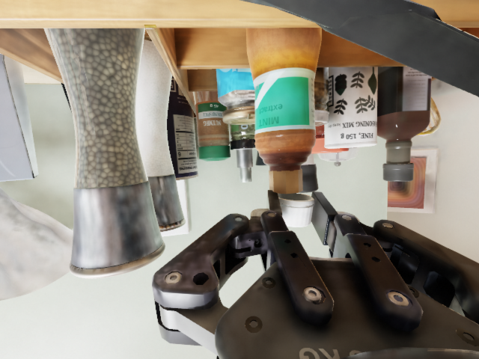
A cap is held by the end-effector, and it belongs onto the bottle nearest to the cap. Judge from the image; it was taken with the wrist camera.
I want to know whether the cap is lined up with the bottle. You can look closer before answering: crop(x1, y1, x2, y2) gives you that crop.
crop(240, 160, 340, 260)
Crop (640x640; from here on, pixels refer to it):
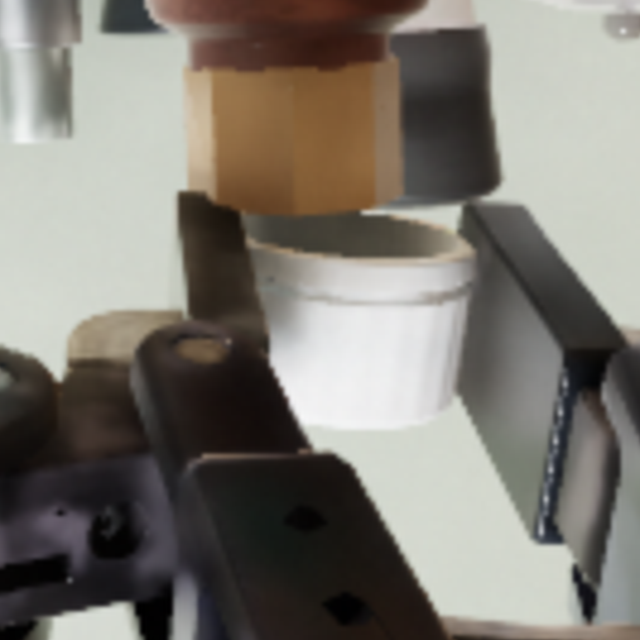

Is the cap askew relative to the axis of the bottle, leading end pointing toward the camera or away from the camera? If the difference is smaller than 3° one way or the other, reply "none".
none
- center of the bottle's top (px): (293, 197)
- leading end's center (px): (343, 232)
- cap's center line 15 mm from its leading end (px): (334, 355)
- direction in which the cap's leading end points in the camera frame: [0.04, -0.99, -0.15]
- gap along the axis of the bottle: 3.8 mm
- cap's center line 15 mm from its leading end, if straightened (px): (346, 356)
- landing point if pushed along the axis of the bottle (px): (342, 199)
